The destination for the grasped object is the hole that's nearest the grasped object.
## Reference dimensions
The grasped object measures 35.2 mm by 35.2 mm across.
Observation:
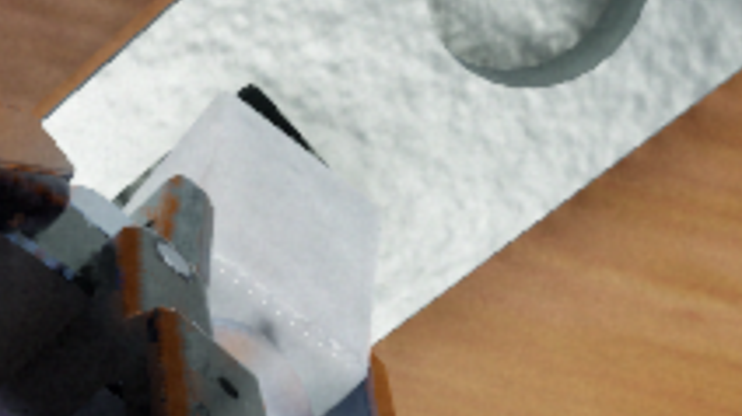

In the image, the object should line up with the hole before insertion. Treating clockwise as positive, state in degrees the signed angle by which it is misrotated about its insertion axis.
-11°
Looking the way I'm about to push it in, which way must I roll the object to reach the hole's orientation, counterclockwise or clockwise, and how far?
Clockwise, 11°.
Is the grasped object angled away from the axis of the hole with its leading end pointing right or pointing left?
Right
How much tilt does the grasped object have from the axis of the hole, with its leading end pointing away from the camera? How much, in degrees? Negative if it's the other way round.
-2
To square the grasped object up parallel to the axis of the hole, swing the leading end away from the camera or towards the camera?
Away
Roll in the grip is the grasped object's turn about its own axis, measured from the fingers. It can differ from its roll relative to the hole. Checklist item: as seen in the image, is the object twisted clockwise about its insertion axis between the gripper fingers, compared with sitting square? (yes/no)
No
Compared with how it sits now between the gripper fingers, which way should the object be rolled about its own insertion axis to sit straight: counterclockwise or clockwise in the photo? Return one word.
clockwise
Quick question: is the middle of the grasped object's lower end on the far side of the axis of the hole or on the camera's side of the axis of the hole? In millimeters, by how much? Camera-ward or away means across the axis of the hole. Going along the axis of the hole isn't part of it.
0.8 mm to the camera's side
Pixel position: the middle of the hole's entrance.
[240, 221]
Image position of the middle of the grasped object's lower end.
[240, 223]
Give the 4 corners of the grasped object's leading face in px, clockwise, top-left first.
[223, 84], [386, 211], [256, 352], [100, 235]
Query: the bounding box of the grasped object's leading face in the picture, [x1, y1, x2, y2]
[100, 84, 386, 352]
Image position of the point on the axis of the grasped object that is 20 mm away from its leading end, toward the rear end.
[233, 269]
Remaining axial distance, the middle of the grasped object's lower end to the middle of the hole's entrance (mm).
3.5 mm
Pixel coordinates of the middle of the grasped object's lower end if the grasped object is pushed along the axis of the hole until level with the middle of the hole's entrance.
[240, 217]
